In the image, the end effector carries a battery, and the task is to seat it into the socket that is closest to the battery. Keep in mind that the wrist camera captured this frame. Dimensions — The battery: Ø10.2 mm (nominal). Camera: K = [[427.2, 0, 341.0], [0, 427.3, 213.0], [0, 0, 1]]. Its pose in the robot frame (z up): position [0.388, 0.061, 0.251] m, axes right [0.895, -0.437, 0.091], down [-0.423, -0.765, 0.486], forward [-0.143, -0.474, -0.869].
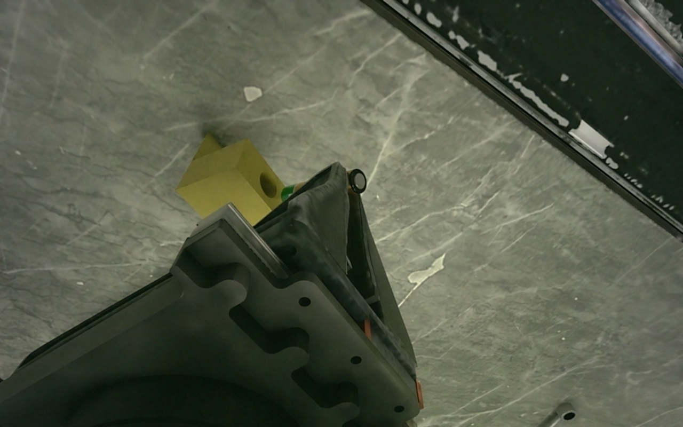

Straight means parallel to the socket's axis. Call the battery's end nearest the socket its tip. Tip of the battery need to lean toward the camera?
Yes

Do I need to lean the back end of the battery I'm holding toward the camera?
No.

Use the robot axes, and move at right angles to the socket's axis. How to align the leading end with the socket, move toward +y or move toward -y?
+y

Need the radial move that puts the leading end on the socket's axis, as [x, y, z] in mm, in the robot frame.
[1.2, 7.3, -4.0]

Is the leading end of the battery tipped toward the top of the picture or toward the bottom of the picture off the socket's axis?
up

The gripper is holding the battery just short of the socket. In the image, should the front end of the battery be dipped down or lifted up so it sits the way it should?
down

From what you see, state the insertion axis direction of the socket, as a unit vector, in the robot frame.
[-0.96, 0.00, -0.30]

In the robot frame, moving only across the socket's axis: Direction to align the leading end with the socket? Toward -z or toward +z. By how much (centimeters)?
-z, 0.40 cm

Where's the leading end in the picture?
(287, 197)

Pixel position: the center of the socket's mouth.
(268, 184)

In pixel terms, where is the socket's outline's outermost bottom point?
(273, 198)

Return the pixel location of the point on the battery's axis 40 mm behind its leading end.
(351, 182)

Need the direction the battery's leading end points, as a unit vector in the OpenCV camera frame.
[-0.74, 0.12, 0.66]

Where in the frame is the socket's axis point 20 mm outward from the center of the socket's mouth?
(304, 172)

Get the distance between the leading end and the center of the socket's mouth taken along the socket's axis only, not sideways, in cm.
0.77 cm

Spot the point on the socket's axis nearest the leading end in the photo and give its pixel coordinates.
(281, 180)

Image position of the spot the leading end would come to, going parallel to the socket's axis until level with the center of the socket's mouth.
(273, 201)

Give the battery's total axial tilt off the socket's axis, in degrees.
19°
